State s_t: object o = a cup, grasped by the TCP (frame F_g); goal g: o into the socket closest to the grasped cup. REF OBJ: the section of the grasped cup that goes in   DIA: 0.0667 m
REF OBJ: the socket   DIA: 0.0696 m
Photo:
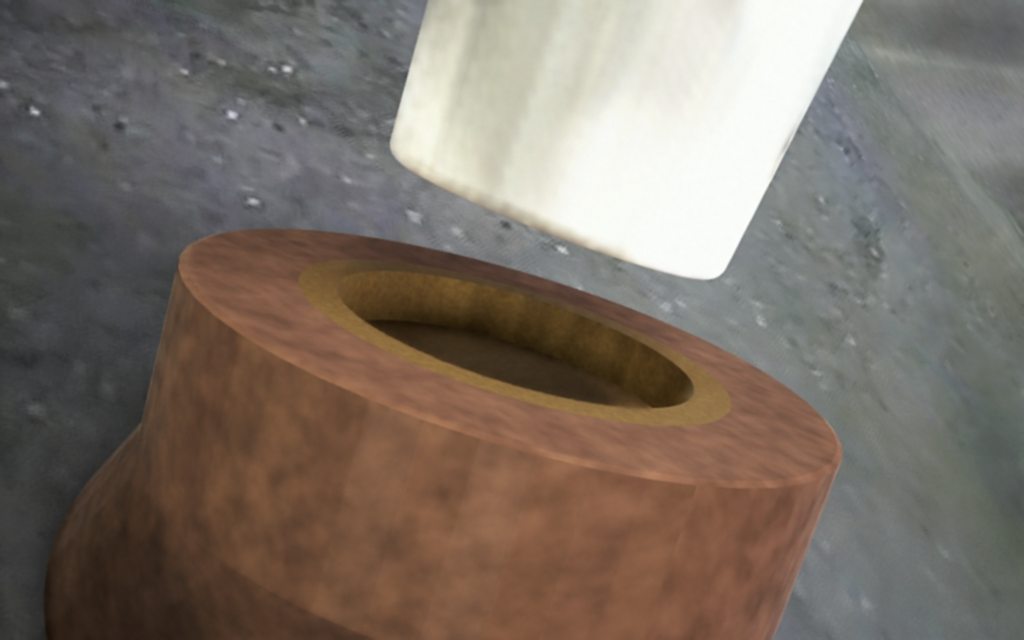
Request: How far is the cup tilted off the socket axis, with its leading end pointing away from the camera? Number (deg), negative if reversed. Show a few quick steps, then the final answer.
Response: If it were straight, the cup would be seen about 82° from end-on
It's seen about 84° from end-on
Its tail end leans 84 - 82 = 2° further from the camera, so its leading end points nearer to the camera
So: -2
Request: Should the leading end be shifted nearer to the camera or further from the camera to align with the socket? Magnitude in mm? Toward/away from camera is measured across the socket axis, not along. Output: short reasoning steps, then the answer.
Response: Leading end at (553, 216), socket at (517, 333)
Gap along the axis ≈ 23.2 mm
Pushed straight in, it lands at (517, 333)
Its miss has a component of 0.0 px nearer to the camera
Scale that way ≈ 1.24 px/mm
Offset = 0.0 / 1.24 = 0.0 mm
So: 0.0 mm
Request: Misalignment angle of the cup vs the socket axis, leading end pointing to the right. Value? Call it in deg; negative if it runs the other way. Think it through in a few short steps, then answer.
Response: Leading end at (553, 216)
30 mm back along its center line: (613, 60)
If it were straight, that would be at (601, 56)
The difference has a component of 12.4 px to the right
At about 5.57 px/mm, that's 12.4 / 5.57 = 2.2 mm
Its tail end leans asin(2.2 / 30) = 4° that way, so its leading end points to the left
So: -4
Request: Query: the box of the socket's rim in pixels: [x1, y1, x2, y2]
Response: [337, 271, 694, 408]
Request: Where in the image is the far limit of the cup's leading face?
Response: (557, 202)
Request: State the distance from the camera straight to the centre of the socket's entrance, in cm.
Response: 22.2 cm
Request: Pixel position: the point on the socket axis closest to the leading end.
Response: (552, 216)
